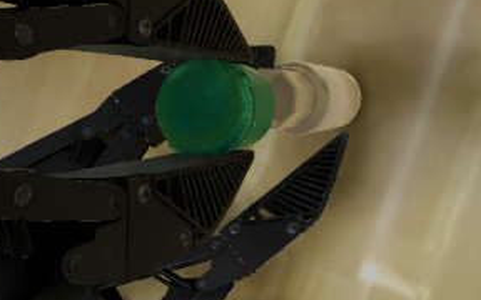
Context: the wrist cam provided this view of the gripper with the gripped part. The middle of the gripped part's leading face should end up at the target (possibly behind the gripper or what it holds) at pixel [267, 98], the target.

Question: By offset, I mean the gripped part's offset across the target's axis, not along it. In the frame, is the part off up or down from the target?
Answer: down

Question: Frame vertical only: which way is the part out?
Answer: Toward the bottom

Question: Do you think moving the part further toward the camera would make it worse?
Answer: No

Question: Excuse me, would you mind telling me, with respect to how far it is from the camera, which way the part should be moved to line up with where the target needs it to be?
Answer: Nearer the camera
